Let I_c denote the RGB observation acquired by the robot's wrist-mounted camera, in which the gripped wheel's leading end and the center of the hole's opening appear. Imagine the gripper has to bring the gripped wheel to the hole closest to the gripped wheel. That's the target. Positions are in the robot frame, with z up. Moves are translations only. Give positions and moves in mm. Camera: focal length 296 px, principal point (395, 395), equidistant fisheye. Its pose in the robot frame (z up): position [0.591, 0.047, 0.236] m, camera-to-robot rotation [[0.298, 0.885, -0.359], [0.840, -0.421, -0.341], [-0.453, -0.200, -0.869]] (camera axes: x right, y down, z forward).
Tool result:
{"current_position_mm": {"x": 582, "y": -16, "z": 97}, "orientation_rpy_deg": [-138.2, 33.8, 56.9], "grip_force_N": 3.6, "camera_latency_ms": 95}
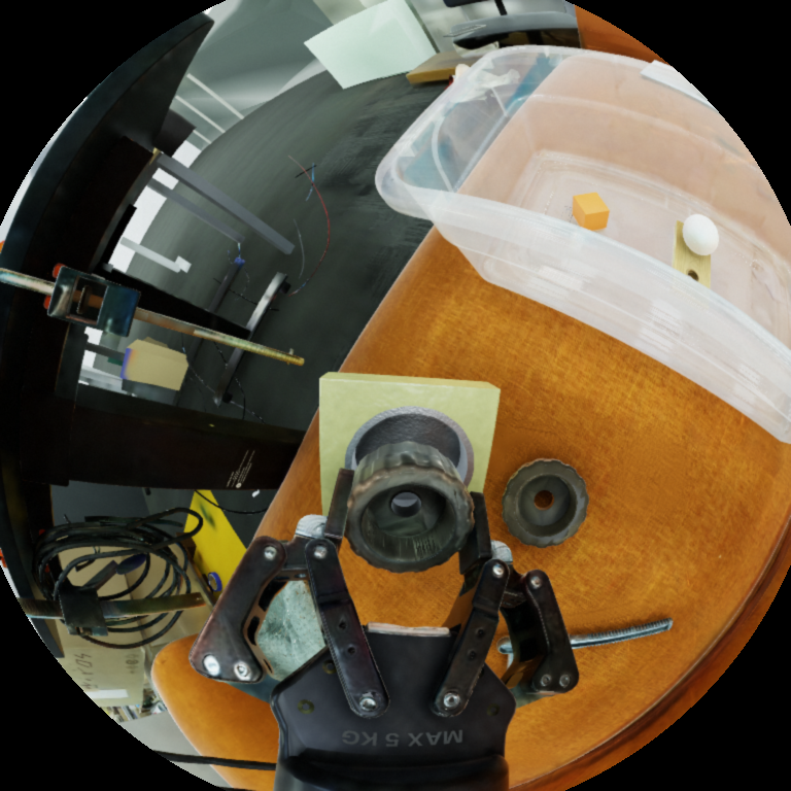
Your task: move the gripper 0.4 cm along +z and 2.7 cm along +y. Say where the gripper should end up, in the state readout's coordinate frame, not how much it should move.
{"x": 582, "y": 11, "z": 101}
